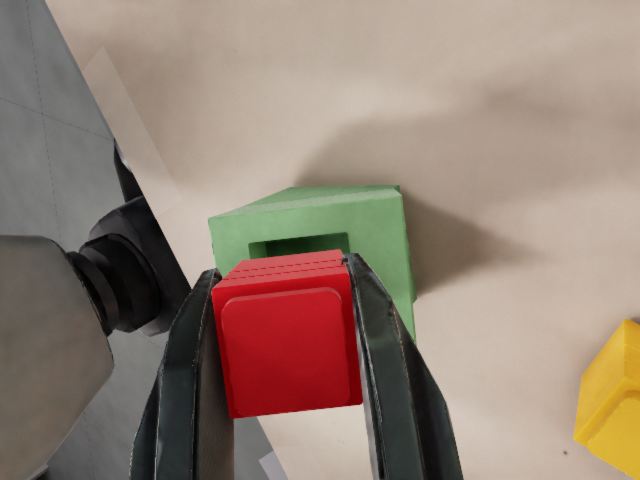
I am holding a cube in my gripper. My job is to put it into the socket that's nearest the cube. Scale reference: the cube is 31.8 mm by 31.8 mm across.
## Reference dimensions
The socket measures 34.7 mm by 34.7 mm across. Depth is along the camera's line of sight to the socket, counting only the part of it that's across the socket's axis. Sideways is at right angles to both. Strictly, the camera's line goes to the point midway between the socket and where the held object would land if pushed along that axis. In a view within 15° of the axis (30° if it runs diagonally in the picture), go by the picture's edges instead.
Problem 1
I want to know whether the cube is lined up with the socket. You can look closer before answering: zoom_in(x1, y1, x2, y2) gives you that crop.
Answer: zoom_in(180, 120, 400, 340)
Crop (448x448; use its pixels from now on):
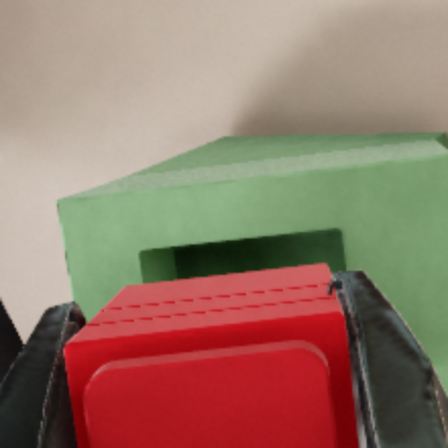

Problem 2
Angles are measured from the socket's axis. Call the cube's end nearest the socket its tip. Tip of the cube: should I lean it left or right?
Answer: Right.

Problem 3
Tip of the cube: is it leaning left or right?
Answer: Left.

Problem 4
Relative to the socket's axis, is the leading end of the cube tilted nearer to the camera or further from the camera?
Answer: Further

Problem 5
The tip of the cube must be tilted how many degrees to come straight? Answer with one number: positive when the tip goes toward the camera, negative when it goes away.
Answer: +4.3°

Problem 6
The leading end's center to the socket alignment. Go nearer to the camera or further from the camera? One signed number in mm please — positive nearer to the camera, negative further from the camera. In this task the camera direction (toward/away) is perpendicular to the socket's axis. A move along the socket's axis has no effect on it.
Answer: 1.5

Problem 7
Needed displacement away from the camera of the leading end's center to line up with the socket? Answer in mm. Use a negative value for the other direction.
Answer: -1.5

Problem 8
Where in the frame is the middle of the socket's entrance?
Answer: (251, 339)

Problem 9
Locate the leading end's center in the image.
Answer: (237, 376)

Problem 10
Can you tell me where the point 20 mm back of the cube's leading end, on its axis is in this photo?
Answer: (229, 415)

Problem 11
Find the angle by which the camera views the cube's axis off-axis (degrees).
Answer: 15.4

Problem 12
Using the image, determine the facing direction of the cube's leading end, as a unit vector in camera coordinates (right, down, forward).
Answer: [0.00, -0.12, 0.99]

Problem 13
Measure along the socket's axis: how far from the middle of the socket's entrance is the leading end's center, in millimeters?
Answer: 15.9 mm

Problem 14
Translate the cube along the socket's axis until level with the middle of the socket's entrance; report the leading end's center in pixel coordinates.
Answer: (250, 348)
